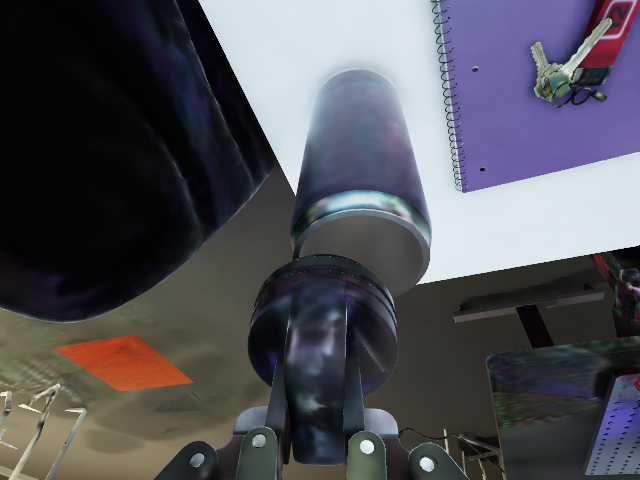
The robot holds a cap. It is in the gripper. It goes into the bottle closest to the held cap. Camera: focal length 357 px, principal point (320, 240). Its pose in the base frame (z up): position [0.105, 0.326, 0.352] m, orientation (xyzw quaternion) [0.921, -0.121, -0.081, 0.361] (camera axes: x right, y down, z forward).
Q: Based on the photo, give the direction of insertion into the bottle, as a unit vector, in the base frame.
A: [0.00, 0.00, -1.00]
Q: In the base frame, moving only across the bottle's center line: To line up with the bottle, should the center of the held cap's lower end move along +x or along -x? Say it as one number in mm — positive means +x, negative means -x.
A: +23.7
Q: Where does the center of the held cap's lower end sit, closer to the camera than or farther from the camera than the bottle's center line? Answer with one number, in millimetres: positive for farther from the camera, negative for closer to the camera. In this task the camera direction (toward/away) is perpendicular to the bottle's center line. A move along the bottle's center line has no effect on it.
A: +18.8
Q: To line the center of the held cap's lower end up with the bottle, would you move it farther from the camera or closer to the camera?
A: Closer
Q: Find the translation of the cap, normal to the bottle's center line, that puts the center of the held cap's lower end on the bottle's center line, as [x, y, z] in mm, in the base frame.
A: [23.7, 13.2, 0.0]
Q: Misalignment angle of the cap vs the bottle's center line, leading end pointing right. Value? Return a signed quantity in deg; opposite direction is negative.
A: -1
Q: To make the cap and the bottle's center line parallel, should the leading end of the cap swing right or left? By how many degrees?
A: Right, 1°
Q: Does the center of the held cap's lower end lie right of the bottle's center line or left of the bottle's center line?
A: Left
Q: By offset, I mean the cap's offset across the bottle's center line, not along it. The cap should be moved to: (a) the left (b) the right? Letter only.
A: b
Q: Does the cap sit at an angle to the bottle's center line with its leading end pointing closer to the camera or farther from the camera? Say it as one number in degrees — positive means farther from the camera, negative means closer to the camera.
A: +15
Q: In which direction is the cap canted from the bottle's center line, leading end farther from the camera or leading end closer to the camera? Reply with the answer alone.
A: Farther
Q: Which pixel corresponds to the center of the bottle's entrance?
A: (360, 262)
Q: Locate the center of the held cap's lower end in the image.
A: (325, 305)
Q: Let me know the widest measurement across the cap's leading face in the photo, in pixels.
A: 121 px
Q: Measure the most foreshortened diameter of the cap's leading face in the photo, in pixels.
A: 95 px
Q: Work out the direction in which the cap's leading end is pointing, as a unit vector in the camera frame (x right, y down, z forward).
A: [0.06, -0.48, 0.88]
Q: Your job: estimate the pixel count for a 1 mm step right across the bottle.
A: 1.8
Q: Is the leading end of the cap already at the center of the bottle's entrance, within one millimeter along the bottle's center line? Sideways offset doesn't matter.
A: No
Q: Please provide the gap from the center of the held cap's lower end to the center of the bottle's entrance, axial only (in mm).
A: 16.9 mm
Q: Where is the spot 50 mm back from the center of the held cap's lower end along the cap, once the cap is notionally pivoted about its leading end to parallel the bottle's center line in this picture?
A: (319, 392)
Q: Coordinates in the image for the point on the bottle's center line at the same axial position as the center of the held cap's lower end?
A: (360, 285)
